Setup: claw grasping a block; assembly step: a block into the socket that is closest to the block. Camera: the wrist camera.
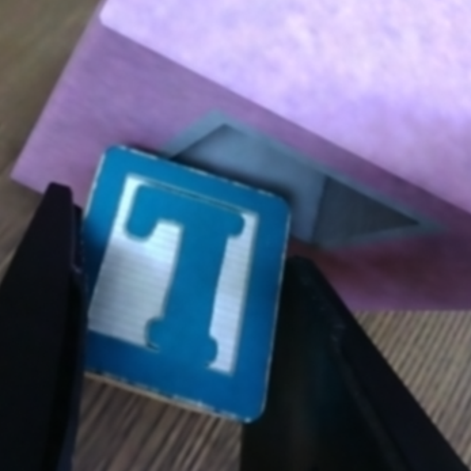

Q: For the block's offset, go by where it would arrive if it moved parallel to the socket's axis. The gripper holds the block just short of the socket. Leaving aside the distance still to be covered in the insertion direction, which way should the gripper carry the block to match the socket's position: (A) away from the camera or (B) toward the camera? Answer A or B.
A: B
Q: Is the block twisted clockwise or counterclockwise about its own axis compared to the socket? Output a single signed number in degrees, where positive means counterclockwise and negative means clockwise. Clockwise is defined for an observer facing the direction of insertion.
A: 8
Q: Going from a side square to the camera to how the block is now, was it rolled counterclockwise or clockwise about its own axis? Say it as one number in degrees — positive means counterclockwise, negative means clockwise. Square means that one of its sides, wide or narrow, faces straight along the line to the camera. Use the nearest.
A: -8
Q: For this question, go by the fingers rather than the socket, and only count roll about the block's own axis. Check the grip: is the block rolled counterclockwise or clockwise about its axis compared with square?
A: Counterclockwise
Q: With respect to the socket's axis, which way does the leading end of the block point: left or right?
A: Left
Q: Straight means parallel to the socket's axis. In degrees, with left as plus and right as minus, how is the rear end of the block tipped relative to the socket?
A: -7°
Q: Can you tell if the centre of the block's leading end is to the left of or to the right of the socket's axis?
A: Left
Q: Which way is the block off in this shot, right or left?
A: It's off to the left.
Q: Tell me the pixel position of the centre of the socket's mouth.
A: (273, 191)
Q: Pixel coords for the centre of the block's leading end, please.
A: (180, 192)
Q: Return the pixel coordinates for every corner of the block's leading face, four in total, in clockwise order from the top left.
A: (108, 140), (291, 198), (237, 234), (91, 187)
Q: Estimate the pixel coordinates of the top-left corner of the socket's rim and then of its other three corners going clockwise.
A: (156, 167), (224, 122), (421, 223), (309, 243)
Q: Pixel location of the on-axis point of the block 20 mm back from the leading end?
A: (151, 315)
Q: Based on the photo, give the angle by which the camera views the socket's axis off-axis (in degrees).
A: 71
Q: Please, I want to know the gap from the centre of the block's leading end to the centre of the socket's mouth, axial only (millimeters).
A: 2
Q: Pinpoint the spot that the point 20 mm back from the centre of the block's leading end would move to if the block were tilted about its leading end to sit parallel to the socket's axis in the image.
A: (138, 310)
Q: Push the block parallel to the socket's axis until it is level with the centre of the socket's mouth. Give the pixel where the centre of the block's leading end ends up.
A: (185, 179)
